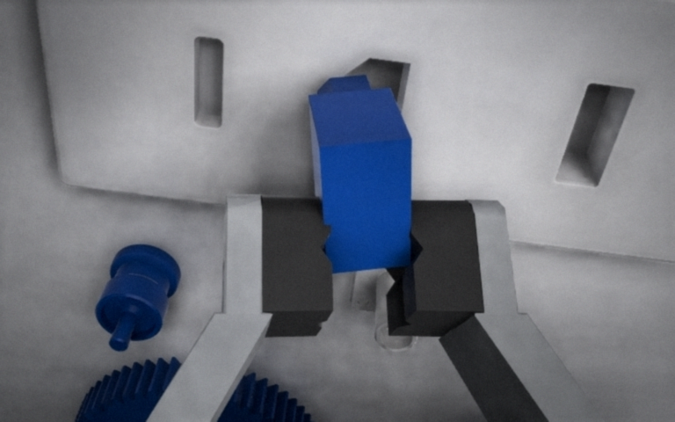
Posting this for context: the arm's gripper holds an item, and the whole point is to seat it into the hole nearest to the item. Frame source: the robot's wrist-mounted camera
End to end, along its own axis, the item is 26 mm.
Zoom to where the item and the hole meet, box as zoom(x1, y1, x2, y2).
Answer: zoom(210, 0, 510, 300)
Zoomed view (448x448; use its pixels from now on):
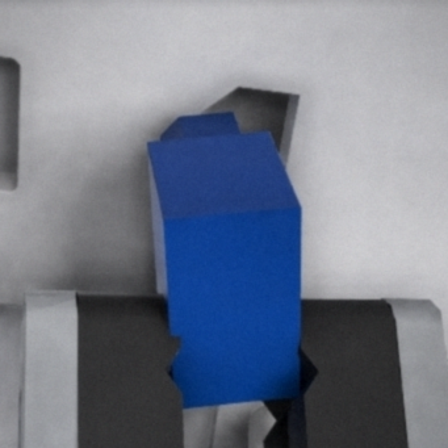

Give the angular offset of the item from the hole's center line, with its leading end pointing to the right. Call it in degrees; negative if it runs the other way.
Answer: -10.2

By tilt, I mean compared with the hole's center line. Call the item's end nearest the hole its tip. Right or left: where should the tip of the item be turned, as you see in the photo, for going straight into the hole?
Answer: right

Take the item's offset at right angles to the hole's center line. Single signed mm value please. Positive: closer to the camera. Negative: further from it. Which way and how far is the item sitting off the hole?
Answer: -1.6

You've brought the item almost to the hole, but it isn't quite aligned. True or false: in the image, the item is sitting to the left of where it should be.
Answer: True

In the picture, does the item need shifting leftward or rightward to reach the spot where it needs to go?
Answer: It needs shifting rightward.

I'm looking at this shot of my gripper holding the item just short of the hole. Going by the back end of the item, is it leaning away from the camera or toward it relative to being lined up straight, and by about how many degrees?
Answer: Toward the camera, 5.3°

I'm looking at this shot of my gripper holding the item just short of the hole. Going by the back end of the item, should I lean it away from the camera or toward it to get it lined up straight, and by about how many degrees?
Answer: Away from the camera, 5.3°
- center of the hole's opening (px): (240, 165)
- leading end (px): (199, 183)
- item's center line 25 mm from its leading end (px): (233, 305)
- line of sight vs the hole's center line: 30.5°
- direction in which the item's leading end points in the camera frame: [-0.12, -0.54, 0.83]
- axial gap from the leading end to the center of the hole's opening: 2.1 mm
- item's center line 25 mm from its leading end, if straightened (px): (183, 323)
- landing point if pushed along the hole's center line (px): (200, 174)
